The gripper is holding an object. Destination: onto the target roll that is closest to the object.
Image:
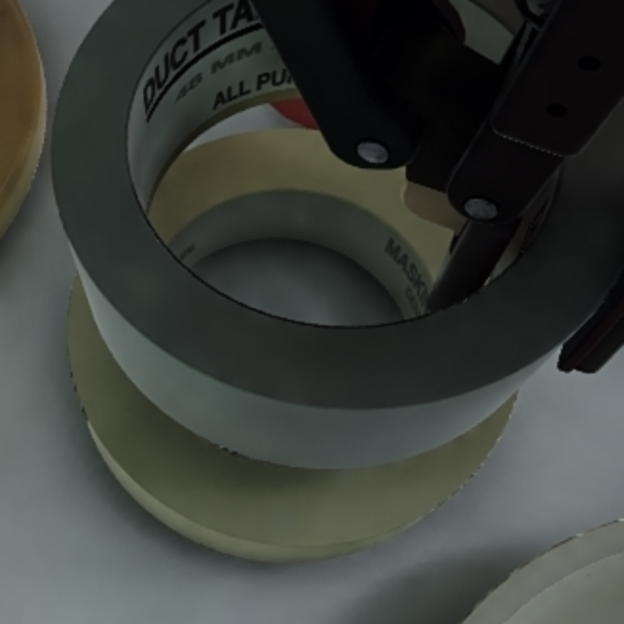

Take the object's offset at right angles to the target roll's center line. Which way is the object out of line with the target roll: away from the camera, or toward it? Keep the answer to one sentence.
It is out of line away from the camera.

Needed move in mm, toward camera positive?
6.2 mm

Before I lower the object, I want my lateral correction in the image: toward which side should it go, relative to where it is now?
The left.

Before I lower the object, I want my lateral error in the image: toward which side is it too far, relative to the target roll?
The right.

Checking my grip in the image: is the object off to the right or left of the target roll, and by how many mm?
Right, 2.6 mm
